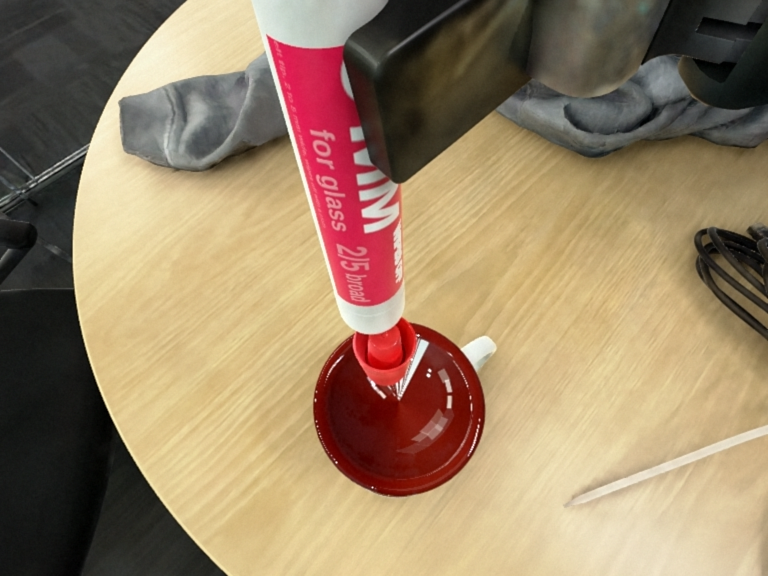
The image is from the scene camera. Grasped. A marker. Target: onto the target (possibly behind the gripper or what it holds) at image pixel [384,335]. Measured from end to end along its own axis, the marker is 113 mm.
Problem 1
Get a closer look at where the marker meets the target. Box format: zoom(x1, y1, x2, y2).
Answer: zoom(300, 260, 440, 400)
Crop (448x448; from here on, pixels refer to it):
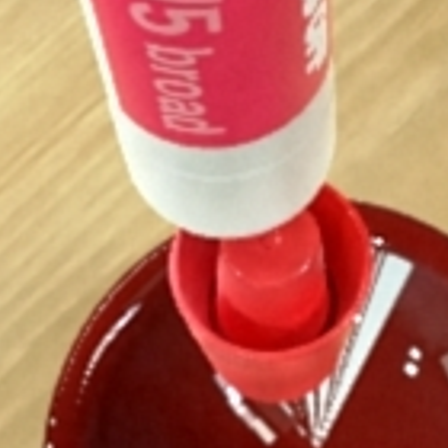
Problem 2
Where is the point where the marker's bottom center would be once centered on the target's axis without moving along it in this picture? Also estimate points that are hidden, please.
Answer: (269, 215)
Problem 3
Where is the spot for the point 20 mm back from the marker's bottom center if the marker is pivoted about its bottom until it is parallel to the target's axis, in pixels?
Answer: (218, 39)
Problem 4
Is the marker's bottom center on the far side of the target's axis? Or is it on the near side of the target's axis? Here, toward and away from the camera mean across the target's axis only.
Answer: far side
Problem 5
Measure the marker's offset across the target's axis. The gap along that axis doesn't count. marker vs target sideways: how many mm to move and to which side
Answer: 2.7 mm, right
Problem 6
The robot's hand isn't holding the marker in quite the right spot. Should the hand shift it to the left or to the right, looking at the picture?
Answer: It should shift it to the right.
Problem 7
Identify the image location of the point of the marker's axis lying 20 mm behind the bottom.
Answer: (212, 27)
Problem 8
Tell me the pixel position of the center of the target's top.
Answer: (270, 240)
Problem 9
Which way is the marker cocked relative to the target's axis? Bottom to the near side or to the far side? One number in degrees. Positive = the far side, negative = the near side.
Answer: -3
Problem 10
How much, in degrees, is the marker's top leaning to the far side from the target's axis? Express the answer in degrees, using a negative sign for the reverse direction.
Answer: 3
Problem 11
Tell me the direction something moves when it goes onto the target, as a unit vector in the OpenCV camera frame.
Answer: [0.02, 0.43, 0.90]
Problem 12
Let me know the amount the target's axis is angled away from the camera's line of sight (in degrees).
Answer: 20°
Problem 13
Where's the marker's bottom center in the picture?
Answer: (230, 145)
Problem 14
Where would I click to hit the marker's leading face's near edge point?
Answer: (239, 240)
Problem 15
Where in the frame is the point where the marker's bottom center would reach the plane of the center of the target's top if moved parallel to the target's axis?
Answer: (234, 172)
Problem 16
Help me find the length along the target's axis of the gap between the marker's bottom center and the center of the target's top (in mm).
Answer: 6.2 mm
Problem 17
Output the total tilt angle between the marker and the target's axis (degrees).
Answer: 3°
